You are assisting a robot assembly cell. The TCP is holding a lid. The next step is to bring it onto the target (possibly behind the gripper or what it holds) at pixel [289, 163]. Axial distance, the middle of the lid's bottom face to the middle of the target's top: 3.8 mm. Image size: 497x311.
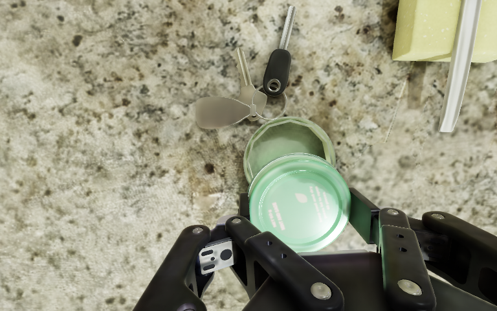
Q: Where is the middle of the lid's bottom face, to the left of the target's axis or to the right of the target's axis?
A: Right
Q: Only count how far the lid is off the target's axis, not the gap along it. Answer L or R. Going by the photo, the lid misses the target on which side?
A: R
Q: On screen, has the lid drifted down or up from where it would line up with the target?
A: Down
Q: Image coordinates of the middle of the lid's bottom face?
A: [295, 200]
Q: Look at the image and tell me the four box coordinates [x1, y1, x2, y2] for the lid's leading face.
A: [245, 152, 345, 244]
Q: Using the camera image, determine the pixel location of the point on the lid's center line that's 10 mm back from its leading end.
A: [298, 206]
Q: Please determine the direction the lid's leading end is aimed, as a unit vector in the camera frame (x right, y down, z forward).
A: [-0.01, -0.23, 0.97]
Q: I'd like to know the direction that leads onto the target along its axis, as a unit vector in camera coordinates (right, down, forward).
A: [0.03, -0.15, 0.99]
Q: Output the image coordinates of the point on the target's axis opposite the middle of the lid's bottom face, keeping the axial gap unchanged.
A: [290, 164]
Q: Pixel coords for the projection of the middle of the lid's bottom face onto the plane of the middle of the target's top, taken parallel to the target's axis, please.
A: [294, 199]
